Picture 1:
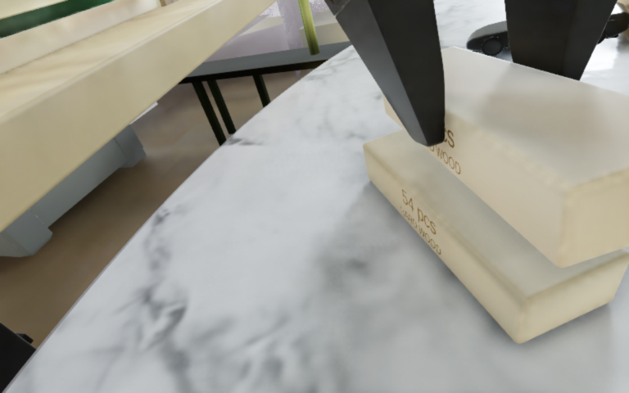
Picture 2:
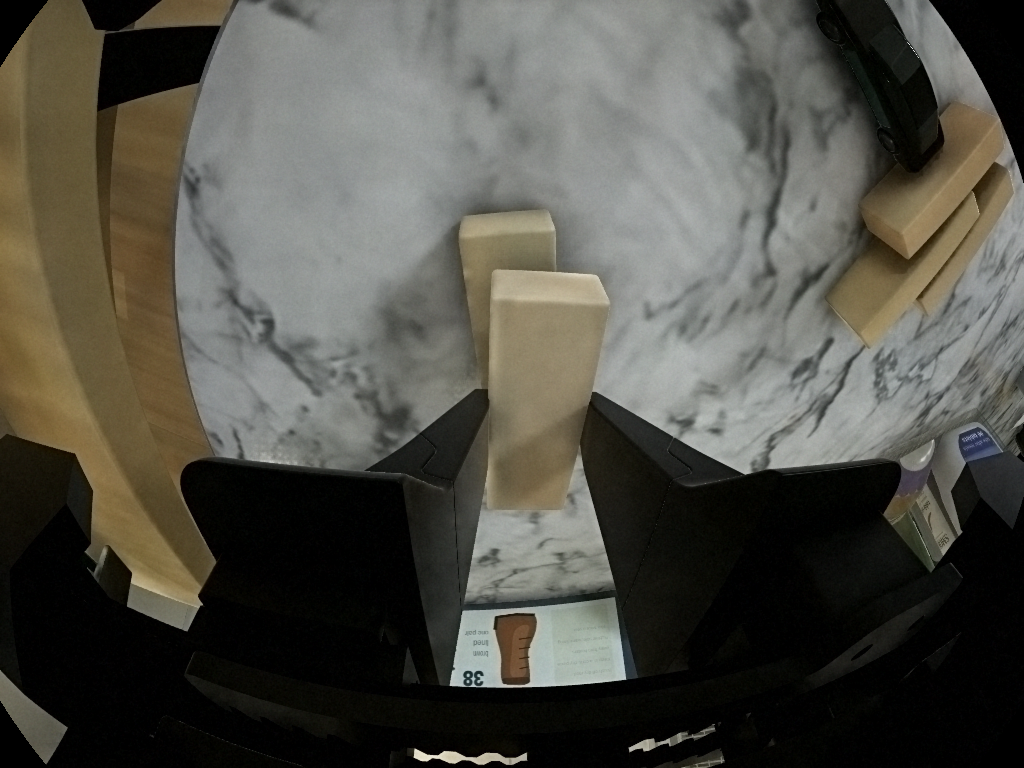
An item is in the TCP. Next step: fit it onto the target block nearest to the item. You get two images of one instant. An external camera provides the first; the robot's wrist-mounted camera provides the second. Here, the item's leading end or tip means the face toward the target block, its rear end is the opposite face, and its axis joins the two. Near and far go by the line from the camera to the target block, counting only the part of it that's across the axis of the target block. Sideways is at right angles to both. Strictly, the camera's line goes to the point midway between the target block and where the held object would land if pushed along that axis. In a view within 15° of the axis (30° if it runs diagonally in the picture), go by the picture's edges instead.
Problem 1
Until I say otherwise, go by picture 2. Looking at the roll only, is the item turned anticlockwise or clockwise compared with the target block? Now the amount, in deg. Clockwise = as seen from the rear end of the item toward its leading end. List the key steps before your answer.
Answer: Across its leading end, its midline runs from (488, 392) to (576, 394)
Matched to the target block, that would run from (489, 396) to (577, 390)
So it's rolled about 7° clockwise
Answer: 7° clockwise
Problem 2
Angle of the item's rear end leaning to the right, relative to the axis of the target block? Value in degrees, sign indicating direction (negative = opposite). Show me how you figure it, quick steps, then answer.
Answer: Leading end at (533, 393)
10 mm back along its center line: (535, 418)
If it were straight, that would be at (536, 420)
The difference has a component of 0.5 px to the left
At about 3.77 px/mm, that's 0.5 / 3.77 = 0.1 mm
Its rear end leans asin(0.1 / 10) = 1° that way, so its leading end points to the right
Answer: -1
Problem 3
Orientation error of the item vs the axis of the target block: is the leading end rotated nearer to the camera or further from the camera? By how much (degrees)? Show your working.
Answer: If it were straight, the item would be seen about 45° from end-on
It's seen about 41° from end-on
Its rear end leans 45 - 41 = 4° nearer to the camera, so its leading end points further from the camera
Answer: 4° further
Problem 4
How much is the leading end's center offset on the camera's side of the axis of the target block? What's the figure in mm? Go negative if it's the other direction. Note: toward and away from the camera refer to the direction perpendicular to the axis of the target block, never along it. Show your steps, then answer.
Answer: Picture 2: leading end at (533, 393), target block at (516, 349)
Picture 1: leading end at (488, 146), target block at (457, 180)
Let g be the gap along the axis, d the offset away from picture 2's camera, and s the offset to the right in picture 2
s ≈ 3.6 mm
In picture 2 it looks 12.8 mm out along the axis: 0.62 g + 0.78 d - 0.02 s = 12.8
In picture 1 it looks 8.0 mm out along the axis: 0.8 g - 0.48 d + 0.36 s = 8.0
Solving: g = 12.4 mm, d = 6.7 mm
Answer: -6.7
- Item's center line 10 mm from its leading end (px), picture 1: (488, 107)
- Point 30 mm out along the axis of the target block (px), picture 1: (457, 72)
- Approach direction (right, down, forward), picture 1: [0.24, 0.78, 0.58]
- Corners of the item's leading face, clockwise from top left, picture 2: (492, 267), (598, 273), (559, 476), (487, 475)
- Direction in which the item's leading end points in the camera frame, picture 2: [-0.02, -0.63, 0.77]
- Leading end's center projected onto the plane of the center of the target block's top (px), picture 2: (530, 365)
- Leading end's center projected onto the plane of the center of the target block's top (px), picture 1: (485, 187)
